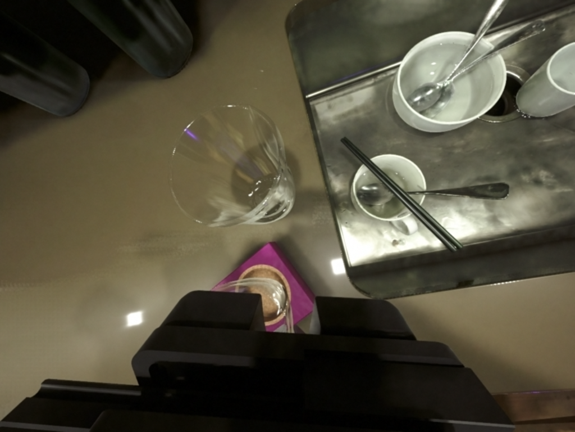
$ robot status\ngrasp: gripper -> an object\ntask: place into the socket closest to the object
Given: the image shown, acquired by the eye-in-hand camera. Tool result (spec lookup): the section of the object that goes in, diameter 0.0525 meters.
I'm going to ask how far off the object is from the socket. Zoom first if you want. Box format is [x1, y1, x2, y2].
[200, 230, 320, 350]
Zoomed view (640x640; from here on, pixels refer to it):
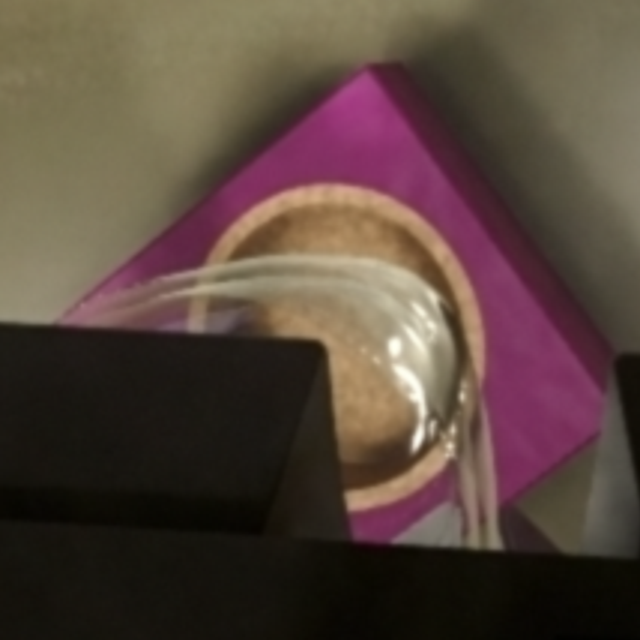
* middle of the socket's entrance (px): (331, 344)
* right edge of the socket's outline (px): (466, 353)
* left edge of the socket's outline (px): (203, 336)
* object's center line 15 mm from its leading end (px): (338, 401)
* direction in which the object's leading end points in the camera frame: [0.16, 0.06, 0.98]
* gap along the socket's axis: 1 mm
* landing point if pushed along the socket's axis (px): (361, 369)
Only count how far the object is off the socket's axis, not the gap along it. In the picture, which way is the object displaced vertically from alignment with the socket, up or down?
Down
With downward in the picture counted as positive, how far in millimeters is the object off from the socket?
+4 mm
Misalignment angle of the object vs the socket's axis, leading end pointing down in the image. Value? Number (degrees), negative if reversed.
-2.9
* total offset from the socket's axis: 8 mm
